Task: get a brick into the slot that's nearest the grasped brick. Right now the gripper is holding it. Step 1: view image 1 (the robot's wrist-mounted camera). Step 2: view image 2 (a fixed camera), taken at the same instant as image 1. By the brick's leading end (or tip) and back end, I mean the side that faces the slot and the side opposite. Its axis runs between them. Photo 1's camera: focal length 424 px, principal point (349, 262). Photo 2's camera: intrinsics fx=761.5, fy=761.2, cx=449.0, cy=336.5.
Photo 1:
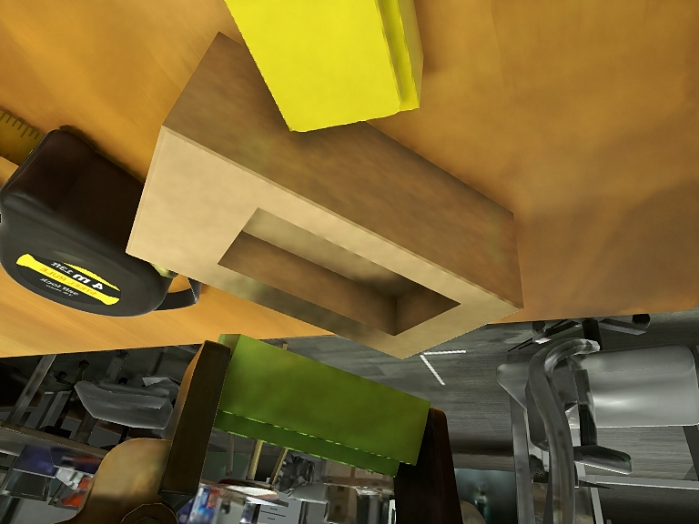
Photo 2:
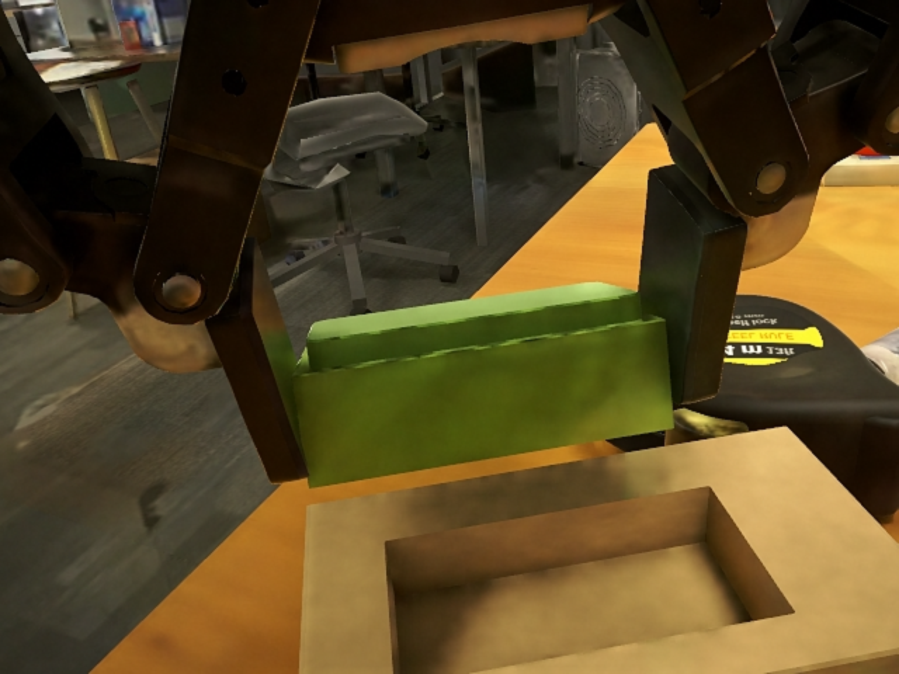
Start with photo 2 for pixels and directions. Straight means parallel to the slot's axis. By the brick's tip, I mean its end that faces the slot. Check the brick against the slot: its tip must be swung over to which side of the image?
Left
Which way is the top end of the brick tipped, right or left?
It's tipped left.
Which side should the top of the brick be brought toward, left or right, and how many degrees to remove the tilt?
Right, 3°
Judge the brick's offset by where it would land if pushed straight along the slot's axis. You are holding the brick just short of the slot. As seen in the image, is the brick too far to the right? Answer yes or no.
No
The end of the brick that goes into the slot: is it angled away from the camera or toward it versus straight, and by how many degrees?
Toward the camera, 18°
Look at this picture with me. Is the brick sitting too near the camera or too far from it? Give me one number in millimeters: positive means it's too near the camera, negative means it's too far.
-21 mm
